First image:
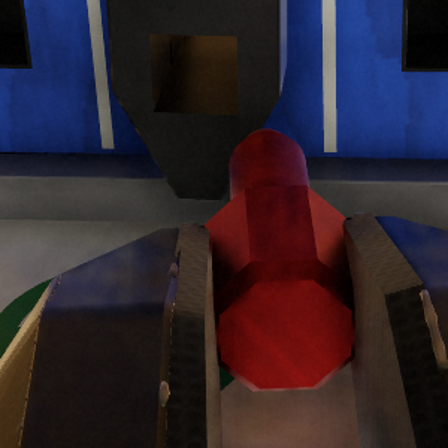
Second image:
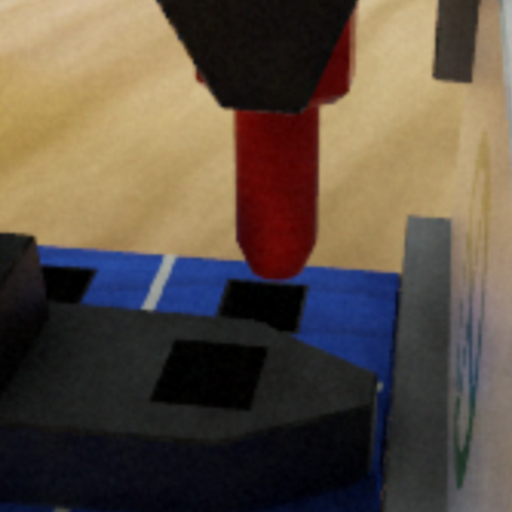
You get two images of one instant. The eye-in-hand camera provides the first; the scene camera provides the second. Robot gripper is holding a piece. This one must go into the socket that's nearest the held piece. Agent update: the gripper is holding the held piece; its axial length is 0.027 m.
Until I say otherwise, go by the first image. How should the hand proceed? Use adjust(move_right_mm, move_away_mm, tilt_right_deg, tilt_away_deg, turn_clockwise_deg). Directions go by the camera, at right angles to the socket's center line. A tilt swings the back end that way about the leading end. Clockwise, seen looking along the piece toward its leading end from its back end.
adjust(-7.5, -2.3, -8, 3, 0)
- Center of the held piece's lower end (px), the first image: (265,149)
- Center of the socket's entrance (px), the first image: (194,75)
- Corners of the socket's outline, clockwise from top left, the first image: (149,33), (237,36), (238,115), (153,112)
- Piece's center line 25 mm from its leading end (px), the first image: (283,318)
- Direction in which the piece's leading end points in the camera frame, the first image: [-0.01, -0.50, 0.87]
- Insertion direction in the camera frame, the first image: [0.14, -0.51, 0.85]
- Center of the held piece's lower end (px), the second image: (276,271)
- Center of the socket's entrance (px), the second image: (211,373)
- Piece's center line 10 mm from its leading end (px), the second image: (277,154)
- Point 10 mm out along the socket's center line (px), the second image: (204,269)
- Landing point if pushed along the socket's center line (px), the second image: (277,325)
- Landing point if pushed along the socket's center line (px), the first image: (271,118)
